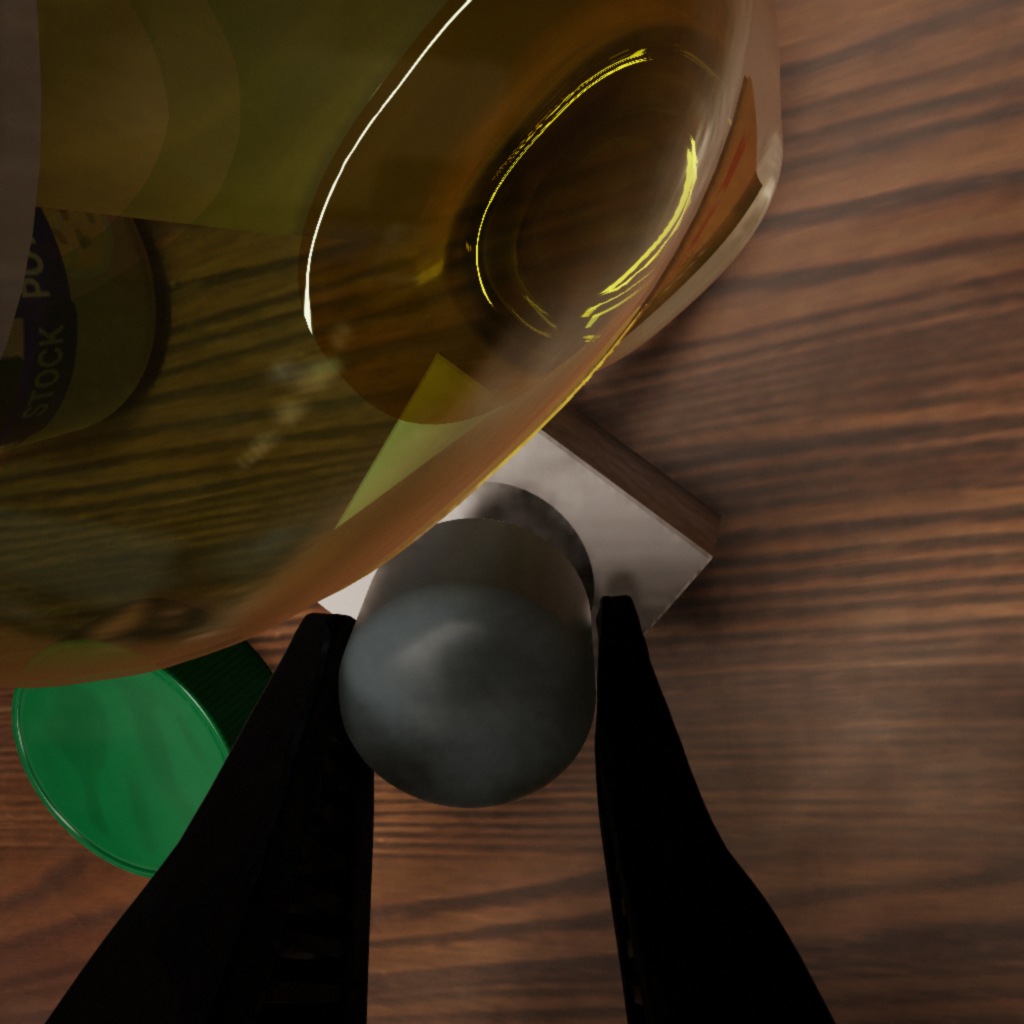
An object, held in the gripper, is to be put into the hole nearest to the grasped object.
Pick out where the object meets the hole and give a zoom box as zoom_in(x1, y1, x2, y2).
zoom_in(280, 340, 720, 780)
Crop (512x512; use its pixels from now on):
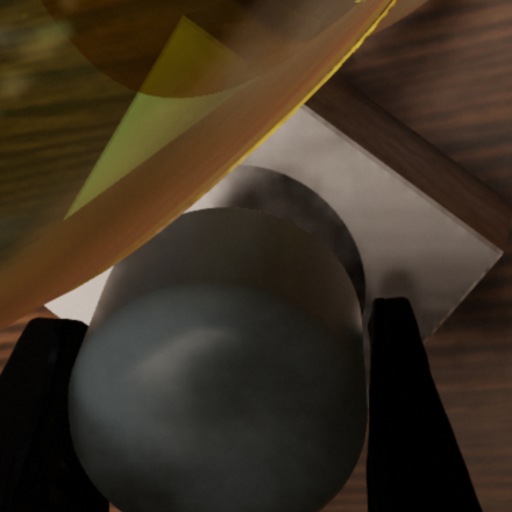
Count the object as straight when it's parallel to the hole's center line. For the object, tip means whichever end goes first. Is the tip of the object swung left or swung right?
It's swung left.
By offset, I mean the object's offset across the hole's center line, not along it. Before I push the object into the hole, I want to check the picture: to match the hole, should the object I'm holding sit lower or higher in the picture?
lower
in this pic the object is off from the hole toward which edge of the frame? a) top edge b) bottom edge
a
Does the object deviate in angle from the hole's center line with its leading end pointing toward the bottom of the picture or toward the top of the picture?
up
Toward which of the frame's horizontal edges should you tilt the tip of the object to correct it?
Toward the bottom edge
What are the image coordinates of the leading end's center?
x=230, y=327
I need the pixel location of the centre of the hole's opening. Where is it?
x=248, y=279
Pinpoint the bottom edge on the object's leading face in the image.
x=232, y=435
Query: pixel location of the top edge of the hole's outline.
x=247, y=165
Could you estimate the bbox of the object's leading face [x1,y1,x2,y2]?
[99, 207, 360, 435]
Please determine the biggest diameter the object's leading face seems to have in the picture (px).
262 px
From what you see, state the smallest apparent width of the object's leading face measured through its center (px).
228 px
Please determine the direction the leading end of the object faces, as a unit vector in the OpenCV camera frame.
[0.04, -0.38, 0.93]
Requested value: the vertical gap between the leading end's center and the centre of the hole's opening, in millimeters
23.6 mm
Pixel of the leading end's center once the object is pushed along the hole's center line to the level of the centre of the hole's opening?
x=282, y=261
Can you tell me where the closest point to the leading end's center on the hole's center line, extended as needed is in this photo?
x=192, y=346
